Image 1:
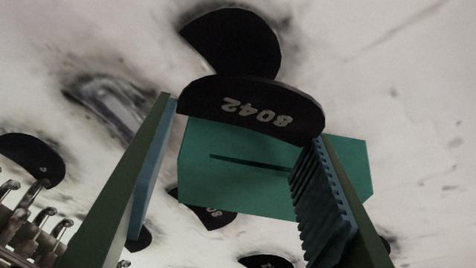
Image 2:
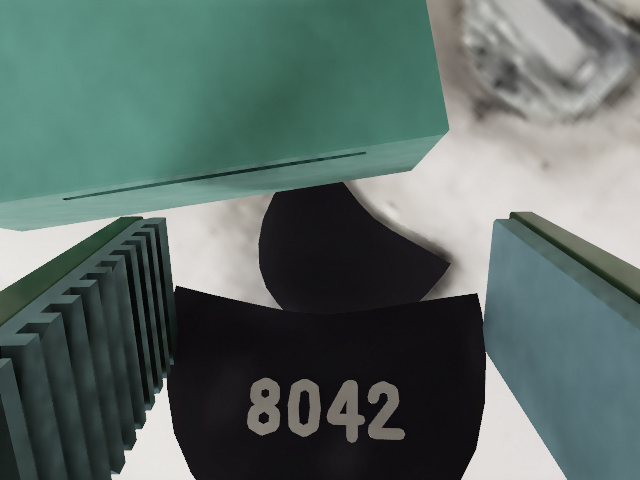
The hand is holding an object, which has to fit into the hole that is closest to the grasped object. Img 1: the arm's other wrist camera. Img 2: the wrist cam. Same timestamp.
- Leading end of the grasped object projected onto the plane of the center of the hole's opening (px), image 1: (233, 160)
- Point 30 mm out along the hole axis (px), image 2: (240, 345)
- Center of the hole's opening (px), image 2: (215, 175)
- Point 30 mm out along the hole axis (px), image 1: (284, 127)
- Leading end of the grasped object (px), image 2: (326, 287)
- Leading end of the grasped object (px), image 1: (240, 130)
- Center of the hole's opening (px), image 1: (268, 166)
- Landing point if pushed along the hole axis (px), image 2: (306, 161)
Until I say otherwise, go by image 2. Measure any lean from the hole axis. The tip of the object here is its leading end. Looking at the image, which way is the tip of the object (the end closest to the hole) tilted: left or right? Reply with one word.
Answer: right
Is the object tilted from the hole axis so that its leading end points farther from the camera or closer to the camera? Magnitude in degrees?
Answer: 14 deg farther
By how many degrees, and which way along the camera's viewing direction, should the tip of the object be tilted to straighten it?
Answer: 14° toward the camera
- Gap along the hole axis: 22.6 mm
